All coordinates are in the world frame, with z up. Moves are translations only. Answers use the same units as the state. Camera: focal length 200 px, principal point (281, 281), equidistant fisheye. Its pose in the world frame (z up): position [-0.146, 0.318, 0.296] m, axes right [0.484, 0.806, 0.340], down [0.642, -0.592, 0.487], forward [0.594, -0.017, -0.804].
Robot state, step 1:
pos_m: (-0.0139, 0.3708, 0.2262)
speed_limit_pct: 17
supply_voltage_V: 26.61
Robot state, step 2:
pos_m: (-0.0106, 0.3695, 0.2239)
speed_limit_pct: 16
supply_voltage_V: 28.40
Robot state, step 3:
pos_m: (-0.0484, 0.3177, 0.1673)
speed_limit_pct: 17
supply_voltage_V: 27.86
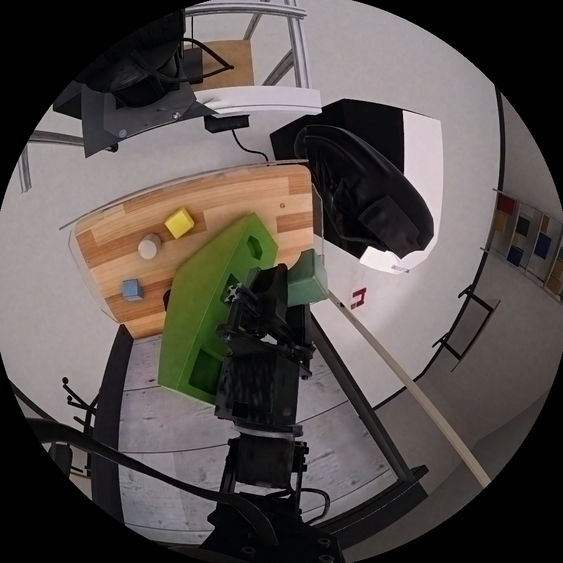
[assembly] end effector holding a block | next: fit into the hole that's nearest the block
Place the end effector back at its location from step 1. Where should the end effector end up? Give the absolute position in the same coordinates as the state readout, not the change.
(-0.0139, 0.3708, 0.2262)
